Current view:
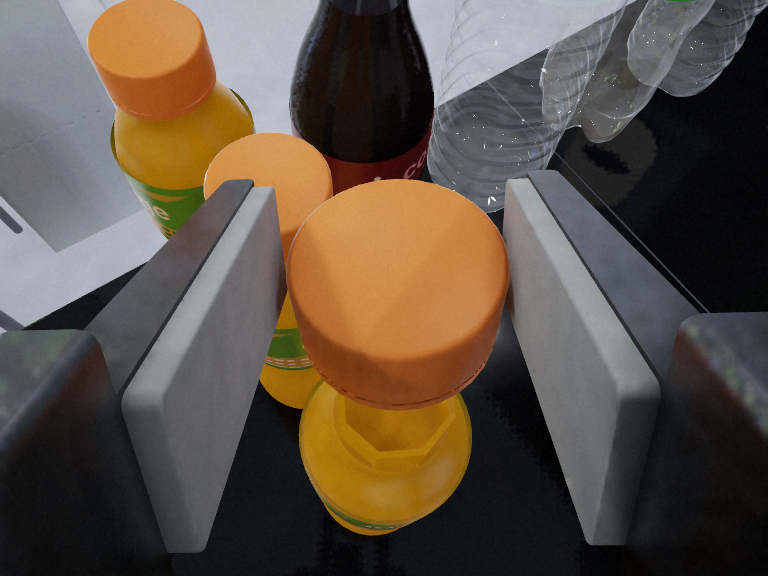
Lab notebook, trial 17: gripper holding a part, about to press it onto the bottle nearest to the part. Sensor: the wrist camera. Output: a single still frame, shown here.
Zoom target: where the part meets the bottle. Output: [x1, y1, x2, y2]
[210, 200, 530, 520]
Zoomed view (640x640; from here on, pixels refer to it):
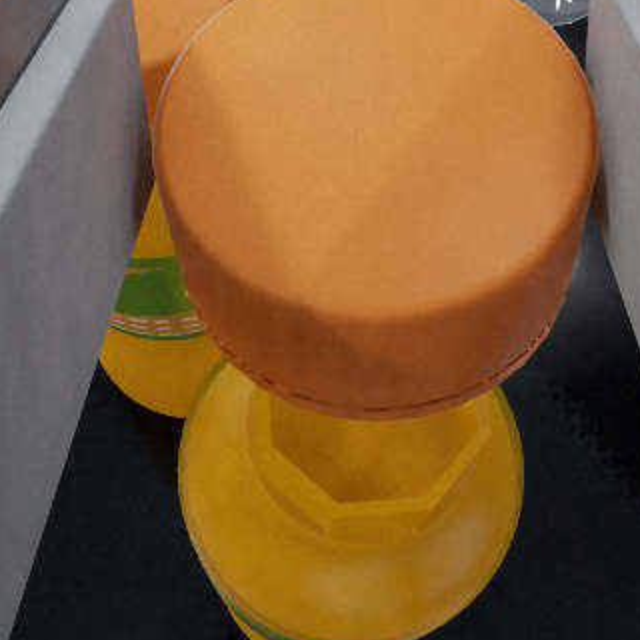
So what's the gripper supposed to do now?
Swing the part's rear end 6° right and 7° closer to the camera, pivoting on its bottom. Move the part 3.1 mm right and 4.1 mm closer to the camera. Then push it straight on.
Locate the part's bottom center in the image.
(376, 237)
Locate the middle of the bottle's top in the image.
(371, 396)
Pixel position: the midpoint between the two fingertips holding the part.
(362, 72)
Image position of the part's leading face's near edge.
(328, 418)
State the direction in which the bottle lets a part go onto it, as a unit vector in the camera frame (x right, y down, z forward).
[-0.05, 0.41, 0.91]
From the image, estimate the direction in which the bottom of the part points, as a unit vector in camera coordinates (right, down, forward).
[0.03, 0.53, 0.85]
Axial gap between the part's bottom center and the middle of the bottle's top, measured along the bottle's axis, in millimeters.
Hard to tell from nearly end-on: about 33 to 47 mm. A look from the side would settle it.
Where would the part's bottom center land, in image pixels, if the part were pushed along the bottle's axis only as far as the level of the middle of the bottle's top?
(353, 353)
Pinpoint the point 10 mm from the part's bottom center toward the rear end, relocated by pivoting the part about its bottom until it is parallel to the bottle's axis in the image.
(386, 189)
